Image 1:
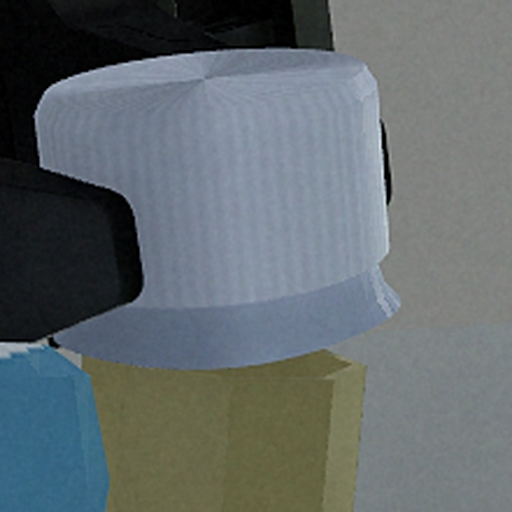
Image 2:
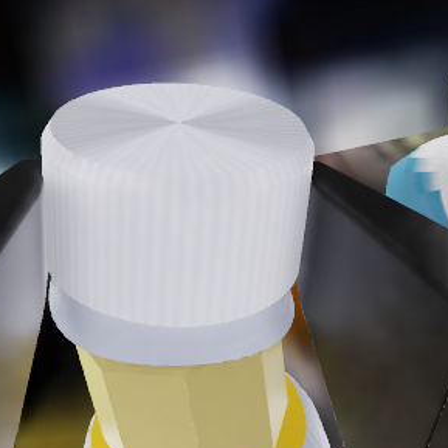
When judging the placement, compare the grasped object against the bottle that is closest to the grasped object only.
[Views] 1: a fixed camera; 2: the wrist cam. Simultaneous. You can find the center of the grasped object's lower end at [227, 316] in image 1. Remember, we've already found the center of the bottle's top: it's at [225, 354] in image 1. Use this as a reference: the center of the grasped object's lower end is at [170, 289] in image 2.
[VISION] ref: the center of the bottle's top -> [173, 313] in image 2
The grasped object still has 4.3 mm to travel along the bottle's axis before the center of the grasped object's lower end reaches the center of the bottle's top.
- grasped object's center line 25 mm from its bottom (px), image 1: [205, 91]
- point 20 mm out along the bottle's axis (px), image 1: [240, 174]
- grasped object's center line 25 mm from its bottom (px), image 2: [178, 132]
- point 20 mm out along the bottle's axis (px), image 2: [148, 196]
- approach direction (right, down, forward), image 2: [0.23, 0.92, 0.31]
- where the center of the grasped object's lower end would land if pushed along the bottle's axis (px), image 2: [175, 312]
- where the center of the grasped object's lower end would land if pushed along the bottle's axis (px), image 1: [224, 355]

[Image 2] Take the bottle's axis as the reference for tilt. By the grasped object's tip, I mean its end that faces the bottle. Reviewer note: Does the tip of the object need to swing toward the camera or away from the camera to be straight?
The tip needs to swing 2° toward the camera.

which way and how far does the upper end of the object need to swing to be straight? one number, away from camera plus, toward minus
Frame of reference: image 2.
+2°

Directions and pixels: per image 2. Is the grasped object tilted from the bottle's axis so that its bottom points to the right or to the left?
left

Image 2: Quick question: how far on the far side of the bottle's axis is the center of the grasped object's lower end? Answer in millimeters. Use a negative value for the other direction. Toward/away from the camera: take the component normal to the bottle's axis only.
0

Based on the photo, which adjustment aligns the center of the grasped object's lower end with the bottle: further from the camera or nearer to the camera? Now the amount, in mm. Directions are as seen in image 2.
0 mm
